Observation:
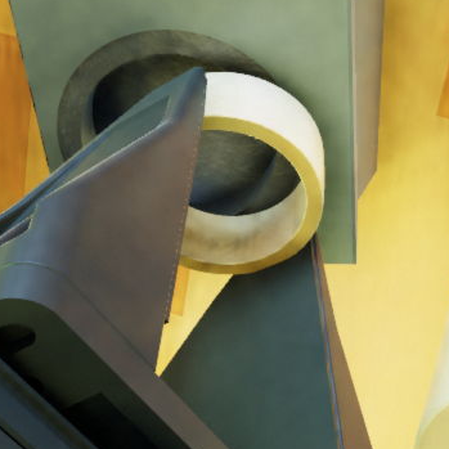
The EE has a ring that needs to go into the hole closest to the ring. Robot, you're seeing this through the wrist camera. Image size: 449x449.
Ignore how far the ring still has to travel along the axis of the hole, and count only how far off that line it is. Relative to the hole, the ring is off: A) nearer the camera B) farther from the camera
A
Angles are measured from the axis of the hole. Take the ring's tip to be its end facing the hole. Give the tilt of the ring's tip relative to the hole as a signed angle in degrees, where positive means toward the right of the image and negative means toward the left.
-4°
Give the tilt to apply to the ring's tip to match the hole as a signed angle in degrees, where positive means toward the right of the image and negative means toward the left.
+4°
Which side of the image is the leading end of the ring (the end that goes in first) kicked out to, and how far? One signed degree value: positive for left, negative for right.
4°
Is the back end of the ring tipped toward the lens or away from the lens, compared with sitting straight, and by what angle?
Away from the lens, 4°
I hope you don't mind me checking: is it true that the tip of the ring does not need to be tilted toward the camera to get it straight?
Yes
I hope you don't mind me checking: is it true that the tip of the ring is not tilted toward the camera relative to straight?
No
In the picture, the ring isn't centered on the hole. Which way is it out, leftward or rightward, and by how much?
Rightward, 10.3 mm
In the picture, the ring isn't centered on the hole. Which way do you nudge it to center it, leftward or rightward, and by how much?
Leftward, 10.3 mm
